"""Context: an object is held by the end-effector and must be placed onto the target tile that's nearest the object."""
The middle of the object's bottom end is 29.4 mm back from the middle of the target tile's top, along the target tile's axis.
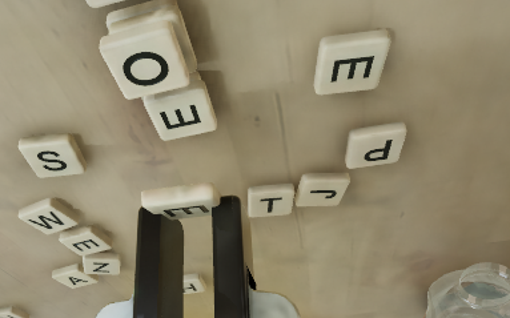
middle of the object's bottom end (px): (185, 195)
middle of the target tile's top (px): (181, 117)
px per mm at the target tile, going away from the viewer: 2.3
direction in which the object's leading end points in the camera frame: [-0.06, -0.96, 0.28]
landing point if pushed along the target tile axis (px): (182, 116)
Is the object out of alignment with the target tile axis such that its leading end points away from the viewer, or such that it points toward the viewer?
toward
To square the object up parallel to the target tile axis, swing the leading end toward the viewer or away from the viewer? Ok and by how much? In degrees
away, 18°
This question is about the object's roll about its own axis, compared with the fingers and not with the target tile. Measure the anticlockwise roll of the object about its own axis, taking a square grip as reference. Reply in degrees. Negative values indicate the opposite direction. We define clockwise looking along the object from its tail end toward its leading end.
-1
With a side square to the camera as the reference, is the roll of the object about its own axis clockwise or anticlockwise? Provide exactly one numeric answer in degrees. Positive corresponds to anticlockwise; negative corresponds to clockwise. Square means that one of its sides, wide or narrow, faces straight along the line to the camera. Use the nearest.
14
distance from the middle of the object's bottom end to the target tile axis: 0.4 mm
